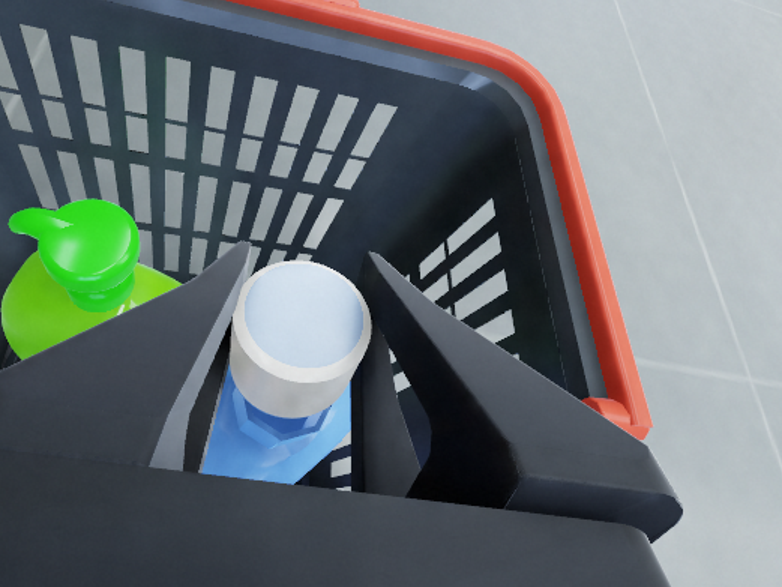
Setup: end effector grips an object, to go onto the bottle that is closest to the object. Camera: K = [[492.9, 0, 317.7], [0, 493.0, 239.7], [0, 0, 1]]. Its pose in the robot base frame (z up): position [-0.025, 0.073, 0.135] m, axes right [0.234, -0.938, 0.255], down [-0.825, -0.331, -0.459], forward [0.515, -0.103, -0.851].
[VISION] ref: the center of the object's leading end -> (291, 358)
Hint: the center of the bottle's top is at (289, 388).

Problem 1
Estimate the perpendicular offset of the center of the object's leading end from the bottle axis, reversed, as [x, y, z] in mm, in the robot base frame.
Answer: [-5.6, -2.2, 0.0]

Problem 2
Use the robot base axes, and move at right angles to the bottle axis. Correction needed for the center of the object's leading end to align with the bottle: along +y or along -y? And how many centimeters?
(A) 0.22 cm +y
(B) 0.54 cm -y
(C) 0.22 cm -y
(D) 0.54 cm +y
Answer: C

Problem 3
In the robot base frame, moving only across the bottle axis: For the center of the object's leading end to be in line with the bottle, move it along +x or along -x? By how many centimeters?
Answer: 0.56 cm -x

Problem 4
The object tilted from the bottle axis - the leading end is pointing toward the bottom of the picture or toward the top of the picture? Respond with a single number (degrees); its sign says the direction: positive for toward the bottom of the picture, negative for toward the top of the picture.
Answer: 12

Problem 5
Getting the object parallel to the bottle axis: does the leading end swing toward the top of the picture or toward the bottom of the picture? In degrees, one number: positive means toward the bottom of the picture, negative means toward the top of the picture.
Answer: -12

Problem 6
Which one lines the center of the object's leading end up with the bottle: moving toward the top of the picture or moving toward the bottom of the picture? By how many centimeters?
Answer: 0.60 cm down

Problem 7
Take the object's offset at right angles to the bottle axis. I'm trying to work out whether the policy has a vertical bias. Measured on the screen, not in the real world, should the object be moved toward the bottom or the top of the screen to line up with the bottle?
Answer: Bottom

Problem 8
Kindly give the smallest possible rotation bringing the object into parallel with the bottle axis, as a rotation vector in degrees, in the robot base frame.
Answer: [7, -10, 0]
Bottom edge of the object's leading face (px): (291, 419)
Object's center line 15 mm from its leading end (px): (300, 327)
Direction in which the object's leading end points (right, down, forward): [-0.18, 0.64, 0.75]
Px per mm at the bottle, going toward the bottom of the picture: 4.2
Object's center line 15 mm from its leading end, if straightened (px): (305, 341)
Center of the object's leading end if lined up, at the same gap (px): (293, 384)
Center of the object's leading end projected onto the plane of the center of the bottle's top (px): (286, 364)
